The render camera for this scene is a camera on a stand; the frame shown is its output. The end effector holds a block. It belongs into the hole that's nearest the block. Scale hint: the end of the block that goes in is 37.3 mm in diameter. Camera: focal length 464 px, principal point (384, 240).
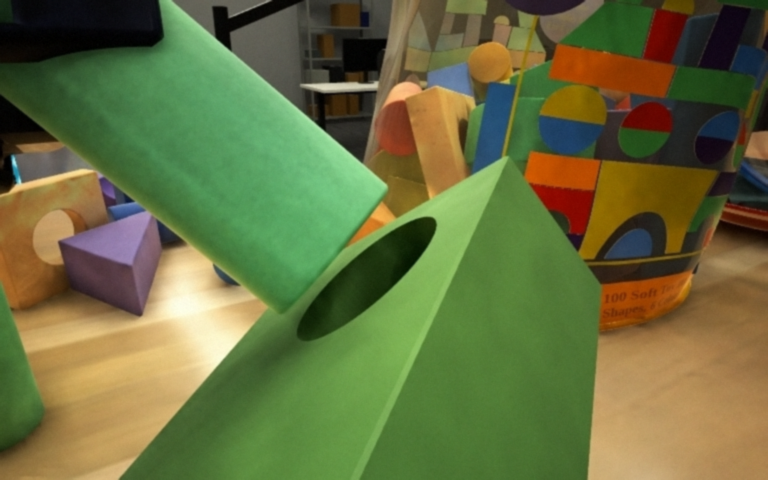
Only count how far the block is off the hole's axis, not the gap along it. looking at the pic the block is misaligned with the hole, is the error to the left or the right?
to the left

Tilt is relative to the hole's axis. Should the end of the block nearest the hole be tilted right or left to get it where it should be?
left

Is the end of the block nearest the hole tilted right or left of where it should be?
right

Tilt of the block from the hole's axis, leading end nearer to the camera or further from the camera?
nearer

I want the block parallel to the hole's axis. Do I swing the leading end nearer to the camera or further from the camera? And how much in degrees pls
further, 7°

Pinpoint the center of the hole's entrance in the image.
(364, 274)

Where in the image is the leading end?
(336, 251)

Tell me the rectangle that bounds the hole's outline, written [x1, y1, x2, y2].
[296, 216, 436, 341]

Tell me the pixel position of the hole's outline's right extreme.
(430, 216)

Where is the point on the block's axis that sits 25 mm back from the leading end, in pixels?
(248, 177)

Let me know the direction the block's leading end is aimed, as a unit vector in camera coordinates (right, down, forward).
[0.75, 0.65, 0.11]

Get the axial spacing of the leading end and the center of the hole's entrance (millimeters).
8.2 mm

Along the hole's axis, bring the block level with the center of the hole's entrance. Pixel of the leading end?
(359, 277)
